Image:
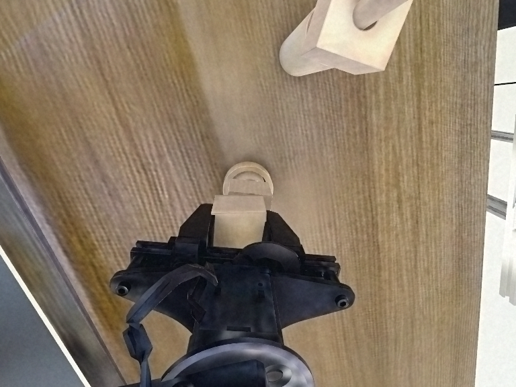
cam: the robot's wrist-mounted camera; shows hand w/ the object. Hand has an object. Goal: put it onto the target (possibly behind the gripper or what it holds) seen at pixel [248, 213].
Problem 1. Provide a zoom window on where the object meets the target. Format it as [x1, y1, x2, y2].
[190, 160, 300, 270]
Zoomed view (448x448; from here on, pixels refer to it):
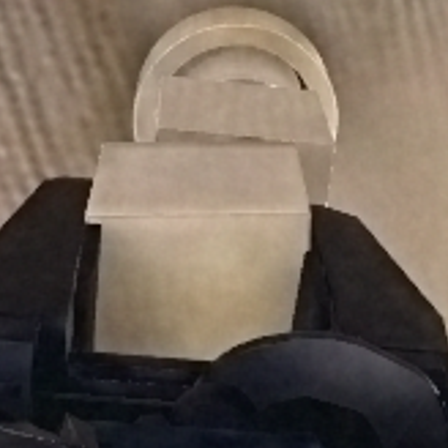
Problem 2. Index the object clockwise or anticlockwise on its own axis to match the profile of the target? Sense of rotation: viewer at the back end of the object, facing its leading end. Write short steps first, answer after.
Across its leading end, its midline runs from (105, 225) to (294, 223)
Matched to the target, that would run from (106, 216) to (293, 232)
So it's rolled about 6° anticlockwise
Answer: Clockwise
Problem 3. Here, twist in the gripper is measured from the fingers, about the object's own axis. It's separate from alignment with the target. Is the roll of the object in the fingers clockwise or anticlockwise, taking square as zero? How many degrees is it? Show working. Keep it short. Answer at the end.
Across its leading end, its midline runs from (105, 225) to (294, 223)
Square in the fingers, that would run from (106, 215) to (293, 232)
So it's rolled about 6° anticlockwise
Answer: 6° anticlockwise
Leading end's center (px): (200, 224)
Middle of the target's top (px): (236, 218)
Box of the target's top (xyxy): [140, 126, 337, 304]
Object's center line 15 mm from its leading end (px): (200, 264)
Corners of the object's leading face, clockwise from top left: (102, 140), (295, 139), (293, 302), (109, 305)
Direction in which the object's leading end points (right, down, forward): [-0.06, -0.33, 0.94]
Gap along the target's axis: 2.3 mm
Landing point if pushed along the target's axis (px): (200, 218)
